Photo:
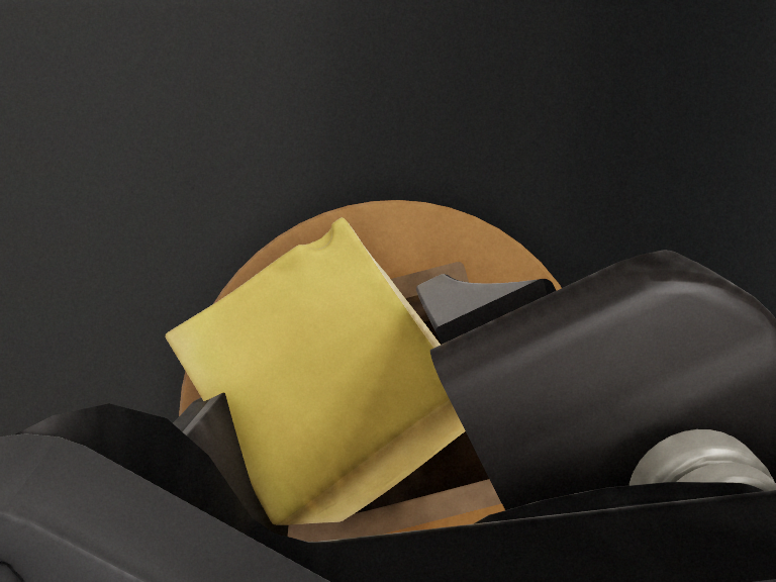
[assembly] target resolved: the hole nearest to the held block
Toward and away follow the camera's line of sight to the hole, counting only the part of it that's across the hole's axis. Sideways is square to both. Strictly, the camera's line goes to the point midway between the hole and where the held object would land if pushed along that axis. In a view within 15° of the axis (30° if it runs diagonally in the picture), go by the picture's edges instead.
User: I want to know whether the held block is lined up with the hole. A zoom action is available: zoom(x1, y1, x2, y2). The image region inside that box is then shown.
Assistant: zoom(150, 160, 570, 580)
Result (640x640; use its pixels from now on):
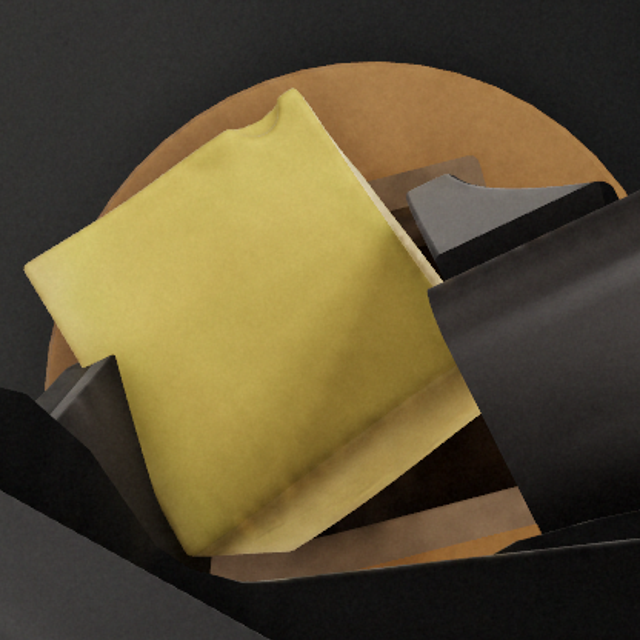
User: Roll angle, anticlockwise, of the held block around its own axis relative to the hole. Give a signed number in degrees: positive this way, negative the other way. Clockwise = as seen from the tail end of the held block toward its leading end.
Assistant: 22
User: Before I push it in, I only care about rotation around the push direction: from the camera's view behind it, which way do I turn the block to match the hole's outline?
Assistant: Clockwise
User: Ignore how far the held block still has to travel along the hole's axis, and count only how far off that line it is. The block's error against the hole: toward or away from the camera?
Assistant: Away
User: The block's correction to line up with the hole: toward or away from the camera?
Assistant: Toward
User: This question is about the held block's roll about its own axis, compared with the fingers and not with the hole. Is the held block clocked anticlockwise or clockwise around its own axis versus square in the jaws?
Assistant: anticlockwise
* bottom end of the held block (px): [327, 356]
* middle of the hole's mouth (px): [345, 370]
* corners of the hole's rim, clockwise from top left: [181, 265], [452, 189], [527, 487], [234, 557]
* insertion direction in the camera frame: [0.23, 0.25, 0.94]
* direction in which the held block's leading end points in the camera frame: [0.22, 0.25, 0.94]
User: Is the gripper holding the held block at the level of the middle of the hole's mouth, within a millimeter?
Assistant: yes
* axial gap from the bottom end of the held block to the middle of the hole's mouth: 0.6 mm
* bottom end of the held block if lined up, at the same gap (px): [344, 369]
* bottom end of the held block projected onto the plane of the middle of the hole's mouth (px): [328, 356]
